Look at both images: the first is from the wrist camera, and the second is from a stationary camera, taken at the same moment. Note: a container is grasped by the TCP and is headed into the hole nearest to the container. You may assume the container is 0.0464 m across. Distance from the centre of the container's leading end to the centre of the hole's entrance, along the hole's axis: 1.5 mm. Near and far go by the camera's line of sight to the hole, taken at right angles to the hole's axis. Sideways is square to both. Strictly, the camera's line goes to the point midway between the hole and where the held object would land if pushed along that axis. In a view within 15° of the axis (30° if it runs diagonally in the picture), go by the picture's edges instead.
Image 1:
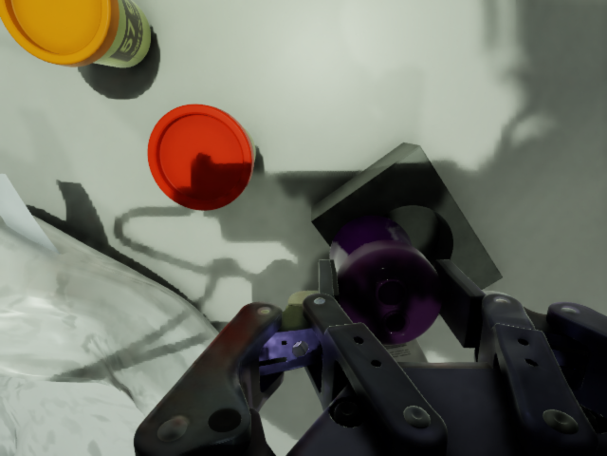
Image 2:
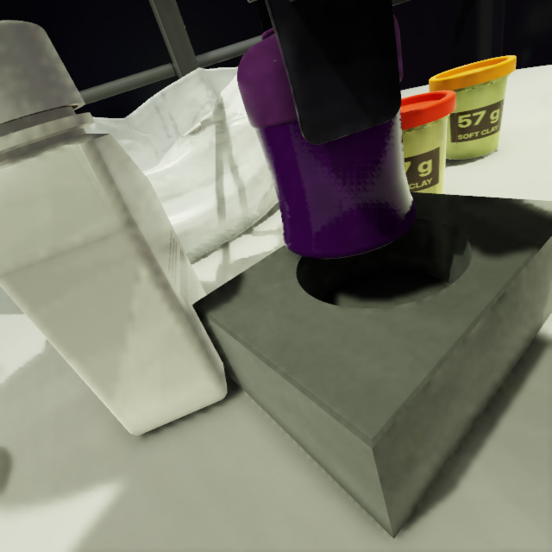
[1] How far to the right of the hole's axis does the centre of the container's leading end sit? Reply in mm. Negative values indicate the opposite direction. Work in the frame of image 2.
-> -7.5
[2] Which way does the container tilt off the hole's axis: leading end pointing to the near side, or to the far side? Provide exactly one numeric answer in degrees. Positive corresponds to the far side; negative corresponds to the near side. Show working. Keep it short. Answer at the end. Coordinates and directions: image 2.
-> If it were straight, the container would be seen about 65° from end-on
It's seen about 65° from end-on
Its tail end leans 65 - 65 = 0°
So: 0
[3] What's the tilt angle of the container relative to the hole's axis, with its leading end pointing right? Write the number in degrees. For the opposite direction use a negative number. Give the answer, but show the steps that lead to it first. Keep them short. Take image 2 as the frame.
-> Leading end at [346, 225]
20 mm back along its center line: [335, 171]
If it were straight, that would be at [335, 171]
The difference has a component of 0.1 px left
At about 3.15 px/mm, that's 0.1 / 3.15 = 0.0 mm
Its tail end leans asin(0.0 / 20) = 0° that way
So: 0
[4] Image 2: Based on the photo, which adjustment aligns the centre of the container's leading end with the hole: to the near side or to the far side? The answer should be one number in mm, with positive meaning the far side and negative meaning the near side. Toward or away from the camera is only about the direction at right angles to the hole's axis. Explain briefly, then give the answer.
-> Image 2: leading end at [346, 225], hole at [376, 255]
Image 1: leading end at [370, 254], hole at [409, 247]
Let g be the gap along the axis, d the offset away from image 2's camera, and s the offset to the right in image 2
s ≈ -7.5 mm
In image 2 it looks 12.0 mm out along the axis: 0.86 g + 0.51 d + 0.02 s = 12.0
In image 1 it looks -9.8 mm out along the axis: 0.42 g - 0.7 d - 0.58 s = -9.8
Solving: g = 1.6 mm, d = 21.2 mm
So: -21.2
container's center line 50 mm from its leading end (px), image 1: [388, 295]
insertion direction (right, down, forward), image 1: [0.03, -0.28, 0.96]
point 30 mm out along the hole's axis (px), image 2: [360, 154]
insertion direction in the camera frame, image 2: [0.28, 0.82, 0.50]
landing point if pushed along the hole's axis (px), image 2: [347, 229]
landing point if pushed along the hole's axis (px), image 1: [369, 253]
